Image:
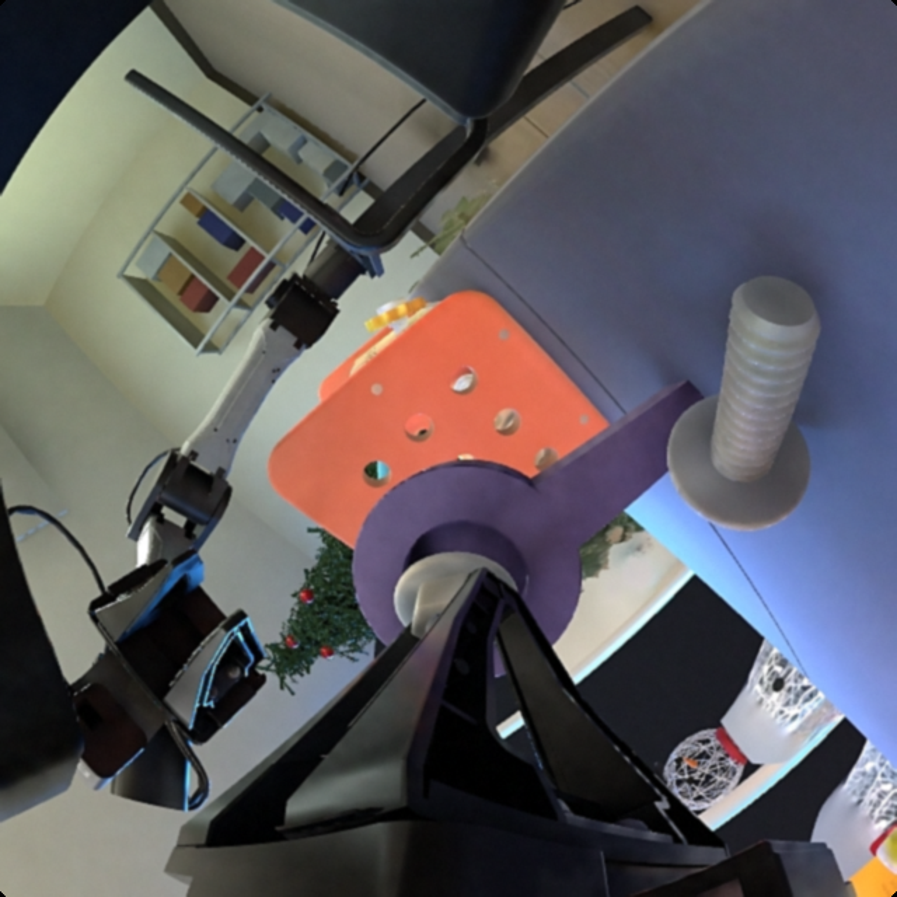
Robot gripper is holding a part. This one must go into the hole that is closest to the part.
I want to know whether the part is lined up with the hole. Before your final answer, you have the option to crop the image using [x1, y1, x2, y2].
[350, 530, 570, 750]
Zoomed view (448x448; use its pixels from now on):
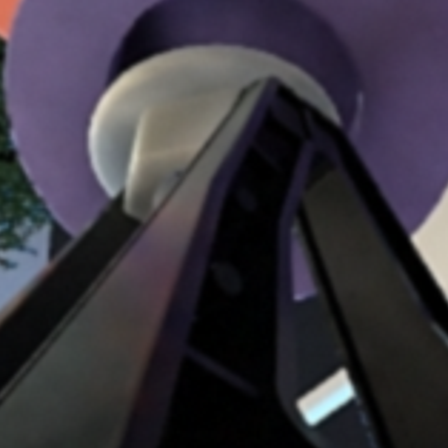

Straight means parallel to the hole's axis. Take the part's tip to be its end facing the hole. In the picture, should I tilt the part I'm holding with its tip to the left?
No

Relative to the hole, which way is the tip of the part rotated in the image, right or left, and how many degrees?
Left, 10 degrees

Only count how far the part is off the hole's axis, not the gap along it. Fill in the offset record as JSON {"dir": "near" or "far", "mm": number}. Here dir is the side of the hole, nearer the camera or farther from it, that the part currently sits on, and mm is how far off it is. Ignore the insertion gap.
{"dir": "far", "mm": 2}

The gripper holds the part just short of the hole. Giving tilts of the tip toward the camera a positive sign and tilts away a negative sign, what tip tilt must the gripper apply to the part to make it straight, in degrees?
-18°

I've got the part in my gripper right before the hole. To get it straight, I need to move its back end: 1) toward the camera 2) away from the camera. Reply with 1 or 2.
1

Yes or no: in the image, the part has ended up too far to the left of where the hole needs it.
Yes

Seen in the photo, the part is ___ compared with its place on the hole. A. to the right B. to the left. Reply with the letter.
B

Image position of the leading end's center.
(215, 142)

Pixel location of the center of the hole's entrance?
(231, 105)

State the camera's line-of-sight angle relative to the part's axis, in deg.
42°

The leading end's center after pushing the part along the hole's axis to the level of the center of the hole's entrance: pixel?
(223, 118)

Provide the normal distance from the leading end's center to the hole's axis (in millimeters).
2 mm
